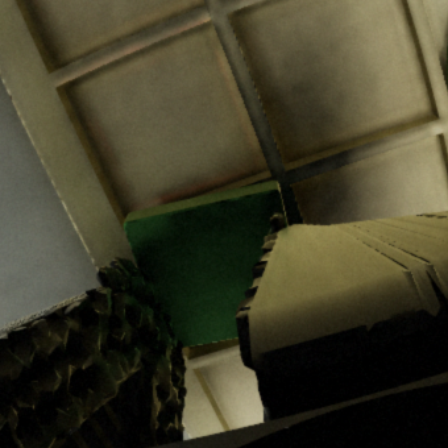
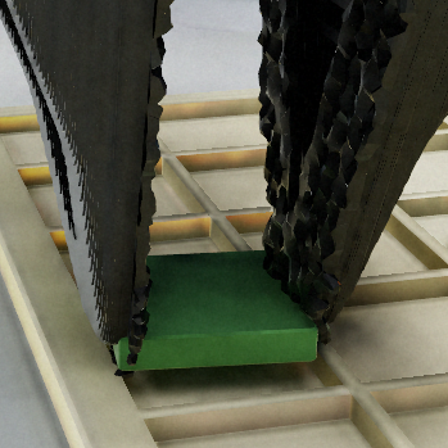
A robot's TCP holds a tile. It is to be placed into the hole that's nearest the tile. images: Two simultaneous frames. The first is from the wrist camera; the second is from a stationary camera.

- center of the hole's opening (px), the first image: [228, 282]
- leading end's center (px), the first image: [219, 263]
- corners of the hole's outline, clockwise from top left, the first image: [127, 241], [276, 188], [323, 319], [187, 360]
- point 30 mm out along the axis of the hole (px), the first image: [224, 390]
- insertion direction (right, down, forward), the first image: [0.04, -0.47, 0.88]
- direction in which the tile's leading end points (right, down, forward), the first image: [0.05, -0.46, 0.88]
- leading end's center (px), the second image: [200, 322]
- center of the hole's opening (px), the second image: [210, 347]
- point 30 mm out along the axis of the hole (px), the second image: [218, 136]
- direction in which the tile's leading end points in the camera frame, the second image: [0.02, 0.93, 0.37]
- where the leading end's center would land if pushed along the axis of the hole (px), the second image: [200, 331]
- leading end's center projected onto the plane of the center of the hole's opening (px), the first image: [220, 260]
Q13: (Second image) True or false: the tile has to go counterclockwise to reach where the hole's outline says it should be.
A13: True.
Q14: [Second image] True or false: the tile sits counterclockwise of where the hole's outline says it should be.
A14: False.
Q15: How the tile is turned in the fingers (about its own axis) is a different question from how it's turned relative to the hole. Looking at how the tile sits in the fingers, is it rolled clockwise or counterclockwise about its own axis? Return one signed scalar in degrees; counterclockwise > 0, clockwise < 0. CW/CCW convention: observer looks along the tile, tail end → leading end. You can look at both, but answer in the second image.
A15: -5
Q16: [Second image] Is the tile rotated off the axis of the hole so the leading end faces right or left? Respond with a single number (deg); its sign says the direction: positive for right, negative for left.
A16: +1
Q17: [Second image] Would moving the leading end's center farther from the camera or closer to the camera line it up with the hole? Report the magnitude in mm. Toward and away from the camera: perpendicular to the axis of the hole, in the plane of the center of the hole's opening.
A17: 4.5 mm closer
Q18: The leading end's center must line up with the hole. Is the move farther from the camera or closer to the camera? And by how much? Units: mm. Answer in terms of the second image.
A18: 4.5 mm closer
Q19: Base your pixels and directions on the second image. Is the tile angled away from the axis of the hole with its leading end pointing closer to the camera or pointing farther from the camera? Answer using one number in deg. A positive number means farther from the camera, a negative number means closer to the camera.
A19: 0
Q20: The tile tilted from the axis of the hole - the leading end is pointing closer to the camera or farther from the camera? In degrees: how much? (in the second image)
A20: 0 degrees
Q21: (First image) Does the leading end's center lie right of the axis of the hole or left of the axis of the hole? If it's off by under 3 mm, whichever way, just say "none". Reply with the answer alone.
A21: none
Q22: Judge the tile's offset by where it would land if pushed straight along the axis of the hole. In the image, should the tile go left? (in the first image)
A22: No
